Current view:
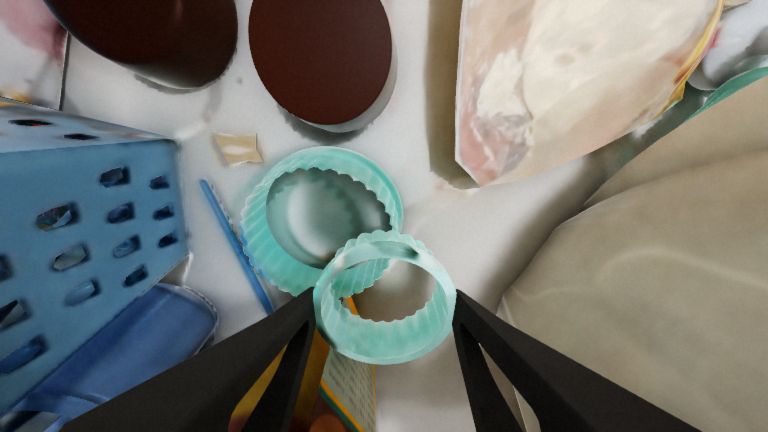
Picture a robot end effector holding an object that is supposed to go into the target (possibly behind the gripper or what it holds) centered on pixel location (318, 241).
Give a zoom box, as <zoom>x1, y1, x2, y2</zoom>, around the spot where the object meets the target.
<zoom>200, 42, 590, 432</zoom>
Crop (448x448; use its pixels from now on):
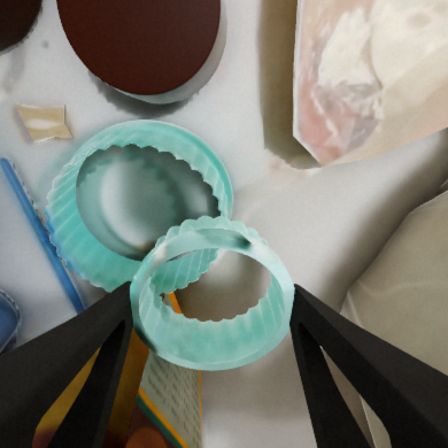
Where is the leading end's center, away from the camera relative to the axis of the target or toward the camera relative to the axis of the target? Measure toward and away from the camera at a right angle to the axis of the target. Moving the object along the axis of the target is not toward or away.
Away
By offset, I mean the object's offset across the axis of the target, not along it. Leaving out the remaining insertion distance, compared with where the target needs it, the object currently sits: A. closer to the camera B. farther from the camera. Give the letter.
B
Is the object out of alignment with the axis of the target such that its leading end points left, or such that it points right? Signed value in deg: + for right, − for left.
0
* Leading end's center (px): (211, 273)
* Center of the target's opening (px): (136, 229)
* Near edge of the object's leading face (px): (227, 216)
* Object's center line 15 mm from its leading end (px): (211, 295)
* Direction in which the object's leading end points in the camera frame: [-0.01, -0.37, 0.93]
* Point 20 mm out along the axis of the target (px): (123, 254)
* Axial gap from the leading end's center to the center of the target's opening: 1.6 mm
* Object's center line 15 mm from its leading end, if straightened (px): (211, 295)
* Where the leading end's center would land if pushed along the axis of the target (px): (211, 271)
